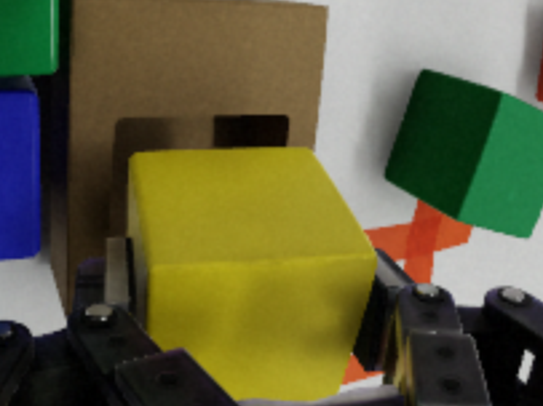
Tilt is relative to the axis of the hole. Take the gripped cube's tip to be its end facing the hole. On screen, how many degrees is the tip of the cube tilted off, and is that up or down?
12°, up
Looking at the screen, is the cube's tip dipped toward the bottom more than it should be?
No
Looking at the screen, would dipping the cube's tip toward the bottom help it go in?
Yes
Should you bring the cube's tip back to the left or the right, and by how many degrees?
The left, 11°
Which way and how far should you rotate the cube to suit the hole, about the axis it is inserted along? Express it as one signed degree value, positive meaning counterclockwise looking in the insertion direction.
-4°
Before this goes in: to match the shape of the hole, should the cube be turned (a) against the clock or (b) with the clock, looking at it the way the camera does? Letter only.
b
